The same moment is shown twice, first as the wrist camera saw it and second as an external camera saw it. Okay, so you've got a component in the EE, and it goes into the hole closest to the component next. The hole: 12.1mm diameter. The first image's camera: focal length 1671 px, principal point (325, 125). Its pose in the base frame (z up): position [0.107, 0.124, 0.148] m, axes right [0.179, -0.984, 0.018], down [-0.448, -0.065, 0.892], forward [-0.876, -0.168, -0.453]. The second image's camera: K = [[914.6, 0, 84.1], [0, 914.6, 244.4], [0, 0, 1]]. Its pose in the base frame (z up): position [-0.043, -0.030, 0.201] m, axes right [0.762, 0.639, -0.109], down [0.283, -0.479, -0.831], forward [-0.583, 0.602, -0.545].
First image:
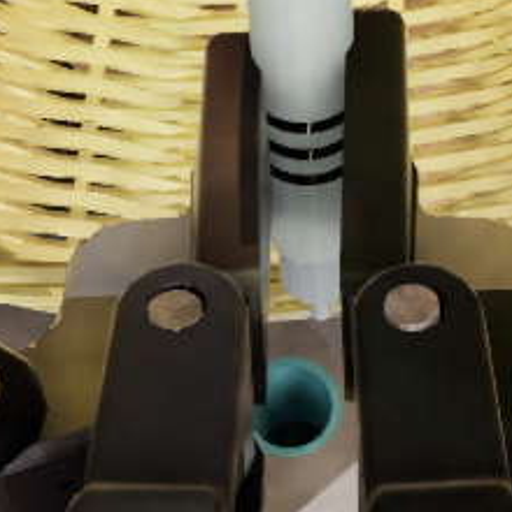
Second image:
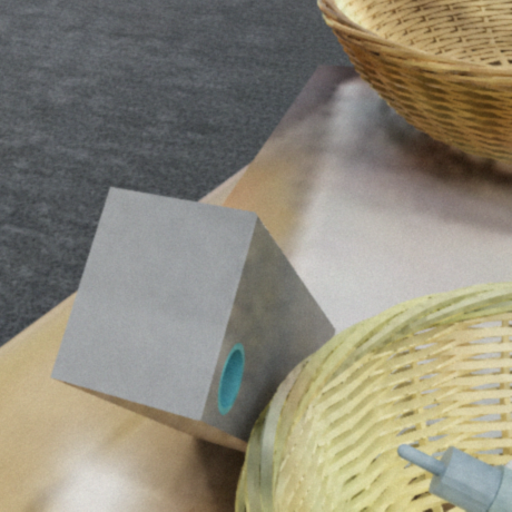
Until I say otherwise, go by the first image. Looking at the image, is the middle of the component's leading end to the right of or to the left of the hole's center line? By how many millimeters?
right, 5.3 mm
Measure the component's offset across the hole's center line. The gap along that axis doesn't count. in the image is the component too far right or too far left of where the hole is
too far right
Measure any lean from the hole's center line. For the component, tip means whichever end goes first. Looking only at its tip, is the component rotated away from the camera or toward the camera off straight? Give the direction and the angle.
Toward the camera, 19°
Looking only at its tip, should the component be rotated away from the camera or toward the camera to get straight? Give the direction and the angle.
Away from the camera, 19°
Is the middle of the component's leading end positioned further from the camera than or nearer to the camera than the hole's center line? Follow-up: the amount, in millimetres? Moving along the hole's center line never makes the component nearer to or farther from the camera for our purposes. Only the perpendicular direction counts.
further, 0.6 mm
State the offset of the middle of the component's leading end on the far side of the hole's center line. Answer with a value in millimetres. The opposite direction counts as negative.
0.6
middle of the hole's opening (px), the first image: (289, 406)
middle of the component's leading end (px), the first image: (321, 316)
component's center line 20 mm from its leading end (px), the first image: (314, 208)
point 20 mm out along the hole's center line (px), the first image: (284, 361)
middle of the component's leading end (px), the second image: (397, 447)
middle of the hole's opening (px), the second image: (231, 378)
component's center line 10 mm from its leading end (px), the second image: (451, 474)
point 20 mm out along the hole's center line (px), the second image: (330, 405)
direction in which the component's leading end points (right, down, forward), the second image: [-0.87, -0.43, 0.24]
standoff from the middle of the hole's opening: 33.8 mm
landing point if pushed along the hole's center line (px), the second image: (222, 399)
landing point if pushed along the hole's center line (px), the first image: (325, 399)
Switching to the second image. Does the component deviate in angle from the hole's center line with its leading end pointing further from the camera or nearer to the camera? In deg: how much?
nearer, 14 degrees
